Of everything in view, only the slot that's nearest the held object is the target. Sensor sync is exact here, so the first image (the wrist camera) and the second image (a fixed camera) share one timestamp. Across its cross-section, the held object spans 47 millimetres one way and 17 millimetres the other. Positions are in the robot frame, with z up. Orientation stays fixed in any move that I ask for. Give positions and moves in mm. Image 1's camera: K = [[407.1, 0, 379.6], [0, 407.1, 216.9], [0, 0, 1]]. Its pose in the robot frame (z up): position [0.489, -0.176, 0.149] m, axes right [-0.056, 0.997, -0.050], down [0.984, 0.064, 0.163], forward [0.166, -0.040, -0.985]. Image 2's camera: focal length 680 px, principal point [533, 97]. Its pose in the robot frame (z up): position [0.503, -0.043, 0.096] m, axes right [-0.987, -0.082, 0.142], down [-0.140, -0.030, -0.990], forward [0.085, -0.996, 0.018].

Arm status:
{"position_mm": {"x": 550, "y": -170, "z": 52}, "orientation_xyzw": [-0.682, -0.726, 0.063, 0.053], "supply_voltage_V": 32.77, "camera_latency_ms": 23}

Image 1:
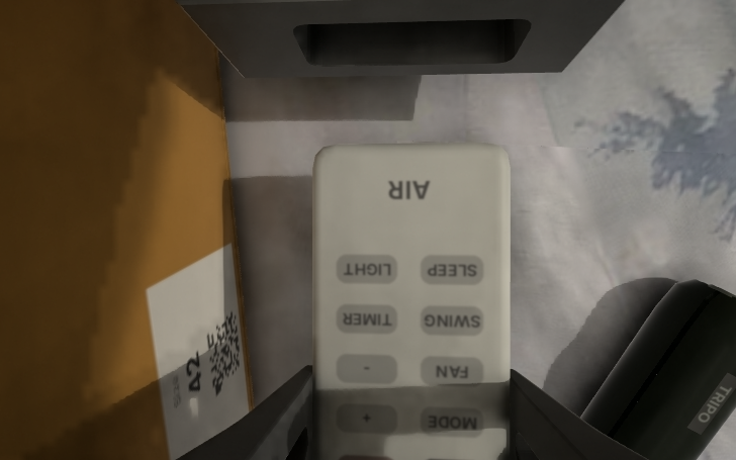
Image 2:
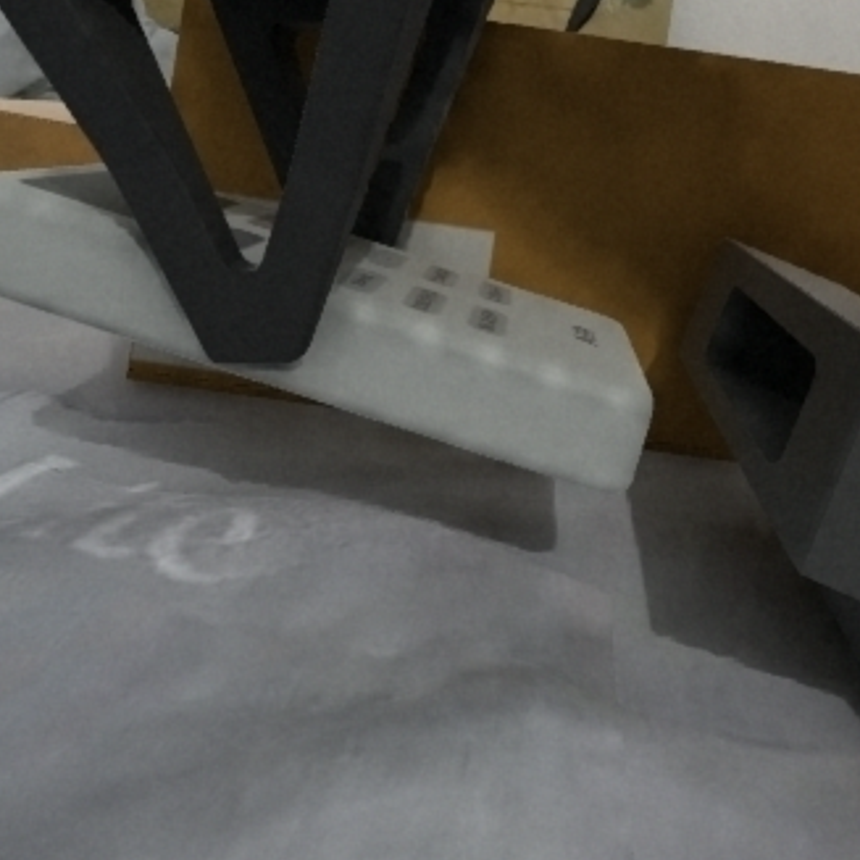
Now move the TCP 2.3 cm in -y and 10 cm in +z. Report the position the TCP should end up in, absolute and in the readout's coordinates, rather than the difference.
{"x": 550, "y": -193, "z": 152}
